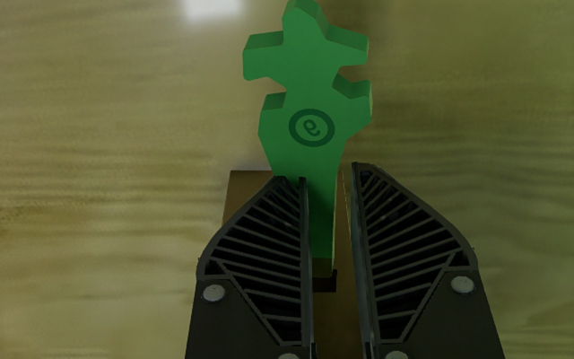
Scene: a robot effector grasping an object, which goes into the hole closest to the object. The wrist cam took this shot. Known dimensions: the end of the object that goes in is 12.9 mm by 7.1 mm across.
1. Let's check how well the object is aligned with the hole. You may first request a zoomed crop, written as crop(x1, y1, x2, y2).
crop(220, 140, 420, 340)
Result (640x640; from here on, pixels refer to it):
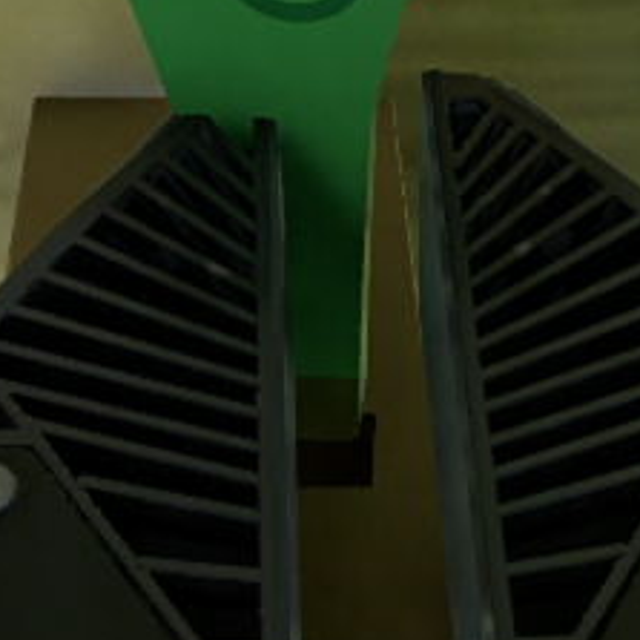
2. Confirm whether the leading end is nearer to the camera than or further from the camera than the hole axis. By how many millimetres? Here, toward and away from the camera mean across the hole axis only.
nearer, 0.7 mm
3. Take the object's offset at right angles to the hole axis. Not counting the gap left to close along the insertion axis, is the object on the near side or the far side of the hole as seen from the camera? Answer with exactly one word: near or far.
near
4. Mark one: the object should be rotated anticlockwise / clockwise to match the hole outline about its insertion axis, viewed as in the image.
anticlockwise
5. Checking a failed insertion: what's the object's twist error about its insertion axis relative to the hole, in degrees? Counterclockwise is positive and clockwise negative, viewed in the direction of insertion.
-8°
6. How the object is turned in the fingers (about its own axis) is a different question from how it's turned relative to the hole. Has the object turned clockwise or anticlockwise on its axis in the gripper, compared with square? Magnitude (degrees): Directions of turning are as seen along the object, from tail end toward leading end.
clockwise, 8°
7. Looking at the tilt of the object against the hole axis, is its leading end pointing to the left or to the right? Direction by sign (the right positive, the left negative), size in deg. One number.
+1
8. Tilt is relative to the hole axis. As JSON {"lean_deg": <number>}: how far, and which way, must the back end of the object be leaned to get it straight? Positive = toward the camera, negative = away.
{"lean_deg": -10}
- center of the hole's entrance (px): [289, 449]
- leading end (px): [288, 415]
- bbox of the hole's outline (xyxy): [199, 412, 382, 487]
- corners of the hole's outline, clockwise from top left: [201, 412], [375, 413], [382, 487], [199, 486]
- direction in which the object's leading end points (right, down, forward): [0.03, 0.77, 0.64]
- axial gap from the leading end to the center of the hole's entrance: 4.4 mm
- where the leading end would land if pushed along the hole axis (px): [287, 453]
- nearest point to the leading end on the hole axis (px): [290, 411]
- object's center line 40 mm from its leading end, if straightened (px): [296, 32]
